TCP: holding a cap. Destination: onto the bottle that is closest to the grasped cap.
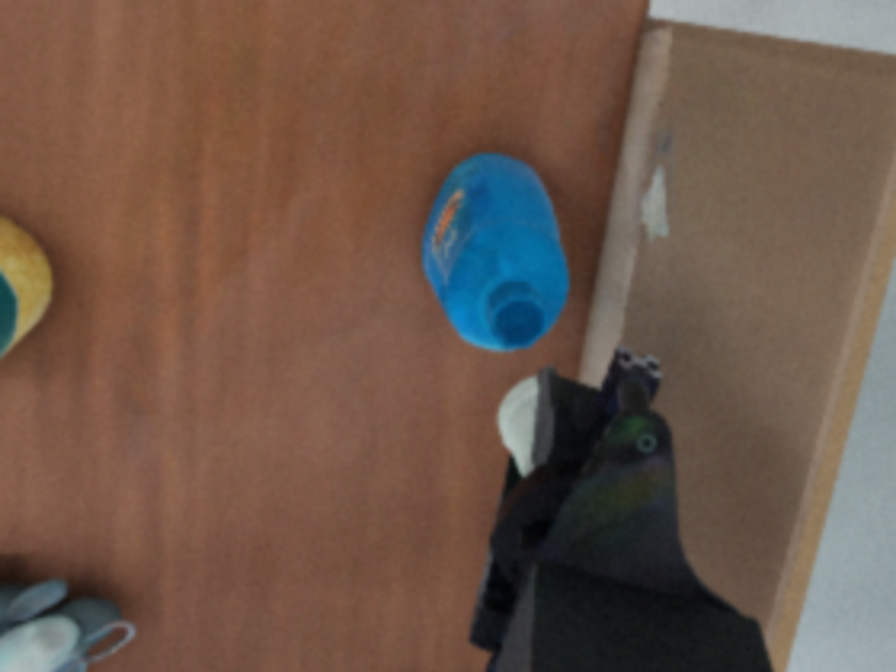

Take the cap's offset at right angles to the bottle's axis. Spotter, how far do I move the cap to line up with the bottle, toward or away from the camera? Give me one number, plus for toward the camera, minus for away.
+13 mm
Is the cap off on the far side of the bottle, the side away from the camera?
Yes
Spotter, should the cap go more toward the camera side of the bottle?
Yes
